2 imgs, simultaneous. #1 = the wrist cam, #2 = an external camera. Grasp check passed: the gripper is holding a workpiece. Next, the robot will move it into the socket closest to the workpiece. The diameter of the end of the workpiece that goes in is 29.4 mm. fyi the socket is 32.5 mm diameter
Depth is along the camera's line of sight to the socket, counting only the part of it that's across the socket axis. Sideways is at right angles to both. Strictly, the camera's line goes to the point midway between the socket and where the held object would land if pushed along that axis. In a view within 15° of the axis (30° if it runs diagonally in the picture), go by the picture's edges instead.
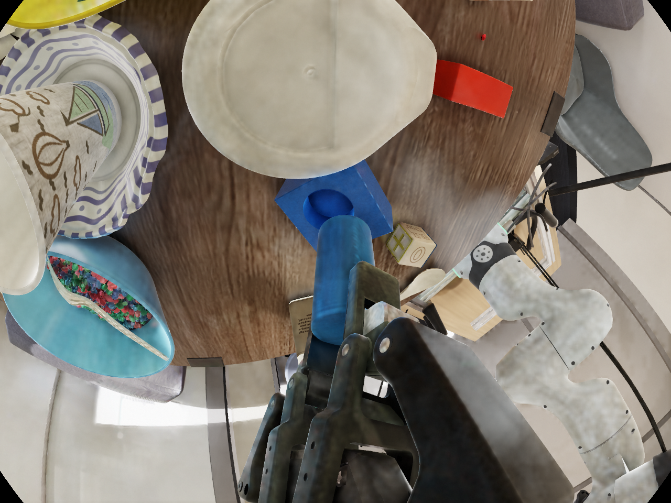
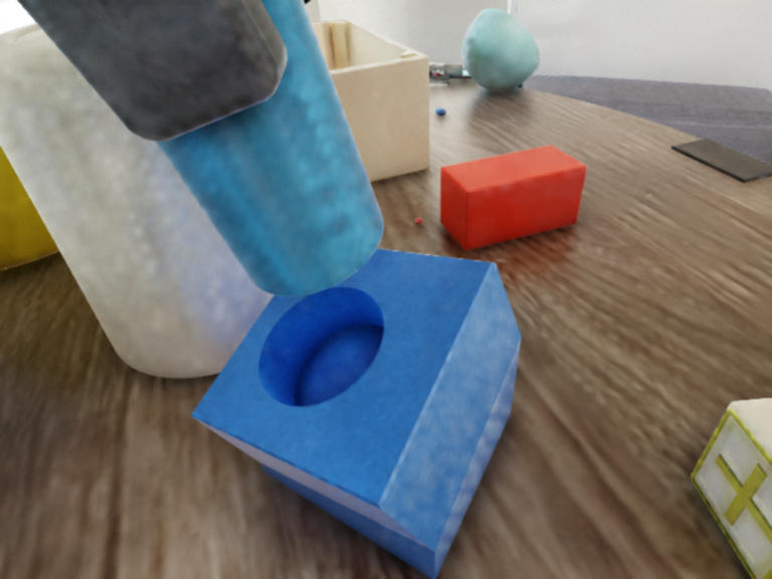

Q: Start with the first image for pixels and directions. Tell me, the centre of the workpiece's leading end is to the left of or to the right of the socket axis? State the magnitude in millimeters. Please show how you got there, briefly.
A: Leading end at (344, 235), socket at (328, 211)
Gap along the axis ≈ 23.0 mm
Pushed straight in, it lands at (348, 212)
Its miss has a component of 19.7 px to the right
Scale that way ≈ 1.6 px/mm
Offset = 19.7 / 1.6 = 12.3 mm
Answer: right, 12.3 mm

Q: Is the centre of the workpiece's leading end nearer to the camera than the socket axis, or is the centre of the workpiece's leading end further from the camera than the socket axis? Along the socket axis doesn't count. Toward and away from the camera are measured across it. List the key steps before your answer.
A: The first image: leading end at (344, 235), socket at (328, 211)
The second image: leading end at (315, 243), socket at (319, 342)
Let g be the gap along the axis, d the offset away from the first image's camera, and s the offset to the right in the first image
s ≈ 12.3 mm
In the first image it looks 10.6 mm out along the axis: 0.57 g + 0.82 d - 0.05 s = 10.6
In the second image it looks 15.6 mm out along the axis: 0.72 g - 0.67 d - 0.2 s = 15.6
Solving: g = 23.0 mm, d = -2.3 mm
Answer: nearer

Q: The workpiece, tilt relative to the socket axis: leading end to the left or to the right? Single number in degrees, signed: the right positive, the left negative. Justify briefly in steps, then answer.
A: Leading end at (344, 235)
30 mm back along its center line: (345, 276)
If it were straight, that would be at (338, 274)
The difference has a component of 7.0 px to the right
At about 2.08 px/mm, that's 7.0 / 2.08 = 3.4 mm
Its rear end leans asin(3.4 / 30) = 7° that way, so its leading end points to the left
Answer: -7

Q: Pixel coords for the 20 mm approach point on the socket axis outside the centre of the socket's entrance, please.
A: (323, 230)

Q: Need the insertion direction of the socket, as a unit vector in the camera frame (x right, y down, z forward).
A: [0.12, -0.67, 0.73]

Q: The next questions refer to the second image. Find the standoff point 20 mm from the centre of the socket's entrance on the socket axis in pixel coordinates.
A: (273, 289)

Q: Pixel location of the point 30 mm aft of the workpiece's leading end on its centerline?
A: (246, 109)

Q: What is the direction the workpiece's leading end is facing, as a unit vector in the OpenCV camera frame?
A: [0.28, 0.66, 0.70]

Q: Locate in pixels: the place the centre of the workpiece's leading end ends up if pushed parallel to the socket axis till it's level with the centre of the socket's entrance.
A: (362, 309)

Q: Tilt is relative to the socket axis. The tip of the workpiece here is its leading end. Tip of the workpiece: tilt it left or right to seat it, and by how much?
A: Right by 6°

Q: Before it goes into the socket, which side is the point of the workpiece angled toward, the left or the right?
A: It's angled toward the left.
